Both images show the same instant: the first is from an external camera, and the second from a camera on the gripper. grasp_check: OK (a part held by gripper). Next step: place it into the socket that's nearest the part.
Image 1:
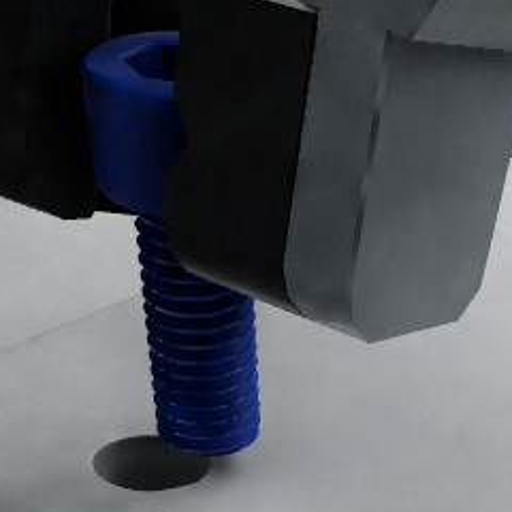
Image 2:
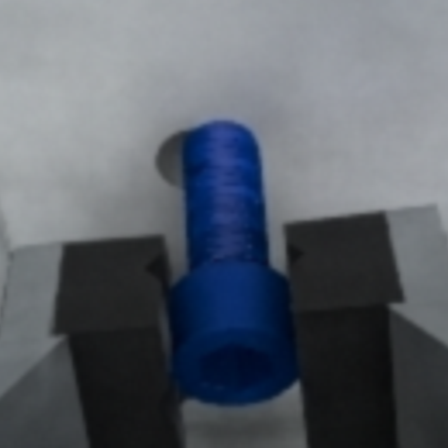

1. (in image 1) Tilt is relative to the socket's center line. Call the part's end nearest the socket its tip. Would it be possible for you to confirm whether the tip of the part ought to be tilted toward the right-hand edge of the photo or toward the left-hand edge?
It ought to be tilted toward the left-hand edge.

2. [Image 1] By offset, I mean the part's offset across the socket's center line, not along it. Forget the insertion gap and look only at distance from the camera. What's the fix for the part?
Move it toward the camera.

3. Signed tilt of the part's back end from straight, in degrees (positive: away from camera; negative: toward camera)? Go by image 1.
-5°

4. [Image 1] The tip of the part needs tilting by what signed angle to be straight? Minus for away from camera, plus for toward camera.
+5°

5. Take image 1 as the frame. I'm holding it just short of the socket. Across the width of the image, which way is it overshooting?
To the right.

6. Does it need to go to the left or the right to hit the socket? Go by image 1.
left

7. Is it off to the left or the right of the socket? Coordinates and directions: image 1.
right
